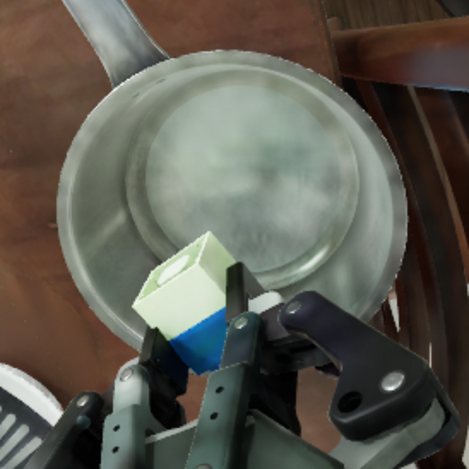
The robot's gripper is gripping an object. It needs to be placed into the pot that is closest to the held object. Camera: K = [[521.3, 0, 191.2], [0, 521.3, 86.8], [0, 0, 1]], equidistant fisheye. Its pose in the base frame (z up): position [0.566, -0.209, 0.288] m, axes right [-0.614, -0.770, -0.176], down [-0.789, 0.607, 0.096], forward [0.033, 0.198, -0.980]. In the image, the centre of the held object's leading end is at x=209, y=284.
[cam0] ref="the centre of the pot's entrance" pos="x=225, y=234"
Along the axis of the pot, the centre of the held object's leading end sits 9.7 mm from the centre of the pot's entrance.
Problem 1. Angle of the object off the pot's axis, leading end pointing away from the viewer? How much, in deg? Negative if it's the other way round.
0
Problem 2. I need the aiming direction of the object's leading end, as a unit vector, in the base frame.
[0.01, 0.01, -1.00]
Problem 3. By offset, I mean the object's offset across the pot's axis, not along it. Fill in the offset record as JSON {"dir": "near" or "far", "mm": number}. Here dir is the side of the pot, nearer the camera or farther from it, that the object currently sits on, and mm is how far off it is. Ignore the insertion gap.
{"dir": "far", "mm": 20.3}
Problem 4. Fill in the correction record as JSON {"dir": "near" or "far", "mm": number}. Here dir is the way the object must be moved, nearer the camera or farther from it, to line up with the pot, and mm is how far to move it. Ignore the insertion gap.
{"dir": "near", "mm": 20.3}
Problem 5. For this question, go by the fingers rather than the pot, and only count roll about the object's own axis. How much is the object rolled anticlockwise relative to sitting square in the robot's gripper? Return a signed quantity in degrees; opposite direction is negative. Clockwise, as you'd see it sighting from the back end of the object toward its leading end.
6
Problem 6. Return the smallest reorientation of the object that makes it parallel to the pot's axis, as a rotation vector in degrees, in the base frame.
[0, 1, 0]
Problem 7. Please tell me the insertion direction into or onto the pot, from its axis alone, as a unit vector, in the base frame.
[0.00, 0.00, -1.00]
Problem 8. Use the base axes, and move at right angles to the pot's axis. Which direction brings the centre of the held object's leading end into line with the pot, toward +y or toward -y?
-y
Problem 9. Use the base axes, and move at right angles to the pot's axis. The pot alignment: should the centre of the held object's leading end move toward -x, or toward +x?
+x
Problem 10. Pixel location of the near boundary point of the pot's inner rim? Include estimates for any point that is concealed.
x=276, y=65
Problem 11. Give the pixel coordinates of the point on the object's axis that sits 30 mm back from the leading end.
x=198, y=321
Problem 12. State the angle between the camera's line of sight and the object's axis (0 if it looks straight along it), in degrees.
28°
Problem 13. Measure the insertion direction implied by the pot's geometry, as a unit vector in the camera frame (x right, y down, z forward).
[0.18, -0.10, 0.98]
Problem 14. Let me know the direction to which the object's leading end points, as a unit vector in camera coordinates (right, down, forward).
[0.16, -0.10, 0.98]
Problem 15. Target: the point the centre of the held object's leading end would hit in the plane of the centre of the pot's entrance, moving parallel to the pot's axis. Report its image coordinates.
x=212, y=274
